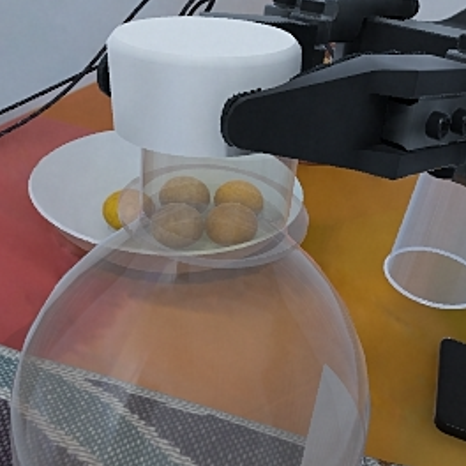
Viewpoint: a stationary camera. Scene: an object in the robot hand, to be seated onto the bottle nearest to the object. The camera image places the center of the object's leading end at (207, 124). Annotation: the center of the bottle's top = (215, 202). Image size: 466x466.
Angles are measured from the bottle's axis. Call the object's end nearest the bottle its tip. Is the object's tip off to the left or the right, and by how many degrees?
The right, 5°

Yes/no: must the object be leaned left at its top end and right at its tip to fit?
no

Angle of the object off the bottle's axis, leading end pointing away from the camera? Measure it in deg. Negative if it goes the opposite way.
-5

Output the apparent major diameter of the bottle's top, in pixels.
192 px

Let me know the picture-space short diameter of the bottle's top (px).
93 px

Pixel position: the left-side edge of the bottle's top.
(118, 192)

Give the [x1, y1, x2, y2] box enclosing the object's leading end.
[113, 98, 296, 157]

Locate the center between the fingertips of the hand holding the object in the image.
(157, 98)

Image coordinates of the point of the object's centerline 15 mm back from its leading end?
(206, 37)

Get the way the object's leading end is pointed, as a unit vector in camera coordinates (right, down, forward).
[-0.07, 0.85, 0.53]

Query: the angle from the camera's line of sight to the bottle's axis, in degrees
61°

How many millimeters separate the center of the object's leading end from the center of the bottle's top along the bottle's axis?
16.5 mm

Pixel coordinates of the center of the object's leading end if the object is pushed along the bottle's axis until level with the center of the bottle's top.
(201, 204)

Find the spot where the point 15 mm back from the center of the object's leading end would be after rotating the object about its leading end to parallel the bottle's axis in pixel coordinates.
(213, 40)

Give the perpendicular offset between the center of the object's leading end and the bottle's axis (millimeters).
3.2 mm
